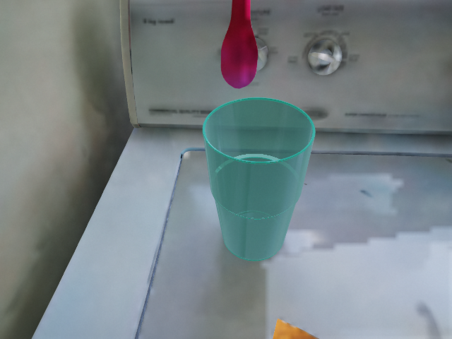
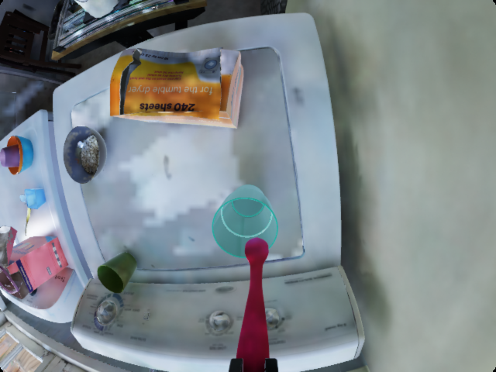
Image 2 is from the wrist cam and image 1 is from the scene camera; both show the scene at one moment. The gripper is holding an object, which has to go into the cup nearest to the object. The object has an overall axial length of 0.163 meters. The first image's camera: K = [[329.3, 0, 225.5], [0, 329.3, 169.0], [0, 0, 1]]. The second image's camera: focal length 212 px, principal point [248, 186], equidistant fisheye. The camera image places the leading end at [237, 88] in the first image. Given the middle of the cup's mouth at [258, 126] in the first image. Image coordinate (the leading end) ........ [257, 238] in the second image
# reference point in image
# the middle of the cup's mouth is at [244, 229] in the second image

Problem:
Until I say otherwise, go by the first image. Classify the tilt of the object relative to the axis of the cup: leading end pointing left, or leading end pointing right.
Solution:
left
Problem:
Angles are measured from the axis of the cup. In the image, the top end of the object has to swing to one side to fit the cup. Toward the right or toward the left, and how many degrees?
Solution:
Toward the left, 2°
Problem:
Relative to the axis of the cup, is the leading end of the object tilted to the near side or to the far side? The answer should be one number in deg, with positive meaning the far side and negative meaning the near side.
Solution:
-7
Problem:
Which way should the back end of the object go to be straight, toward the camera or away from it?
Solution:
Toward the camera, by 7°.
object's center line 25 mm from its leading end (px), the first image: [238, 52]
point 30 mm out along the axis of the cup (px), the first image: [259, 91]
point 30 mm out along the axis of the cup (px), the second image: [243, 239]
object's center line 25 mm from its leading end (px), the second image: [256, 251]
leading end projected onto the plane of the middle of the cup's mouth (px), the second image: [257, 227]
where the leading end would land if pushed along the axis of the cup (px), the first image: [237, 126]
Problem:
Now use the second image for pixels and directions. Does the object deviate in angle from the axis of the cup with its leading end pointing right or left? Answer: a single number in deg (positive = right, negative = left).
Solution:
1
